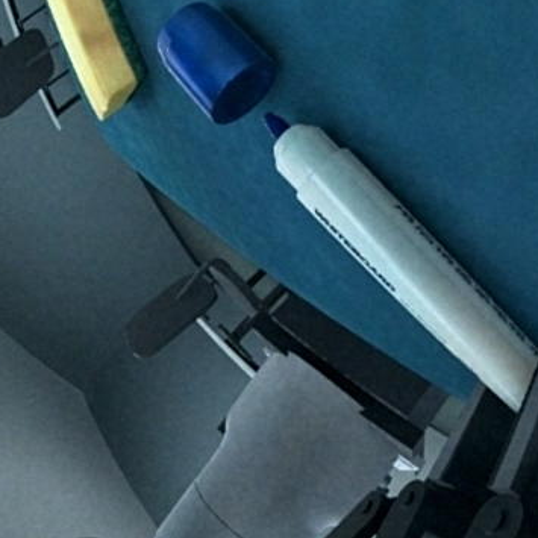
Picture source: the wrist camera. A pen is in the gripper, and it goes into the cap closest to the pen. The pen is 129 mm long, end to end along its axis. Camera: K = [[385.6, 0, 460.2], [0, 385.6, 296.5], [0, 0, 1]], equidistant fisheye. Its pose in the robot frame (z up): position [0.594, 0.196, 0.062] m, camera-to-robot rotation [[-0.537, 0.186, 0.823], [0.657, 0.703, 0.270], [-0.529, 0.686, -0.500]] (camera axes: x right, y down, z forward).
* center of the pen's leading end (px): [266, 115]
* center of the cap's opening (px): [245, 94]
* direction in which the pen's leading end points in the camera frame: [-0.67, -0.69, -0.26]
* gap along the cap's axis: 7.1 mm
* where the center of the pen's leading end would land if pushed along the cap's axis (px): [249, 96]
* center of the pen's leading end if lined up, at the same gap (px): [263, 112]
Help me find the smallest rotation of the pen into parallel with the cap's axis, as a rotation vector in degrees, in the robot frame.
[0, 0, -1]
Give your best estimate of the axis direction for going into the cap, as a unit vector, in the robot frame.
[0.00, -1.00, 0.01]
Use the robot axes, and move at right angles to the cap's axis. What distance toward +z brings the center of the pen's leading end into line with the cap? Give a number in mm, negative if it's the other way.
+1.3
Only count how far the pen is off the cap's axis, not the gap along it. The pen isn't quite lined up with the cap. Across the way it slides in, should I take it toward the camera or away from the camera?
toward
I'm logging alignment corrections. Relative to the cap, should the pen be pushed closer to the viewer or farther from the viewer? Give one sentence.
It should be pushed closer to the viewer.
